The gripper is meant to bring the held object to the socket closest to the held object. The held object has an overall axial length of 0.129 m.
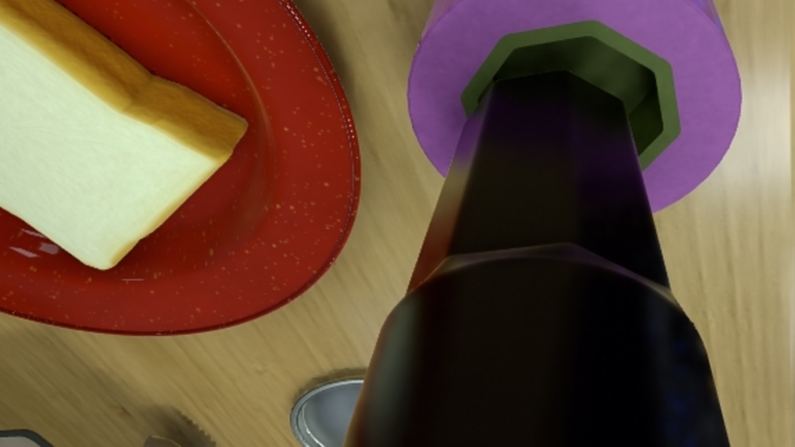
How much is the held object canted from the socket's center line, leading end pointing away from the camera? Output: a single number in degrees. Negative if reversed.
0
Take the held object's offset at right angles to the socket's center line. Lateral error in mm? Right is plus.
-6.6 mm
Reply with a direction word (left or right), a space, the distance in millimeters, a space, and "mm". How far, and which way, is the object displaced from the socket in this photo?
left 6.6 mm
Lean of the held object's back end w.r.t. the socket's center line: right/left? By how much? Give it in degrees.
0 deg
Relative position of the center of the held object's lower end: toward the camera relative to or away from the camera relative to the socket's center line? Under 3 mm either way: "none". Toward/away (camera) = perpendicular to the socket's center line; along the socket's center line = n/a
away
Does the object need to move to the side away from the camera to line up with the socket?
No
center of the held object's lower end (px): (548, 137)
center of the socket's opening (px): (570, 114)
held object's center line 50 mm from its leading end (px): (543, 268)
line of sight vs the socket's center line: 39 deg
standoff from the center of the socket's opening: 2.9 mm
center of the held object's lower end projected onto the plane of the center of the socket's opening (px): (549, 131)
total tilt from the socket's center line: 1 deg
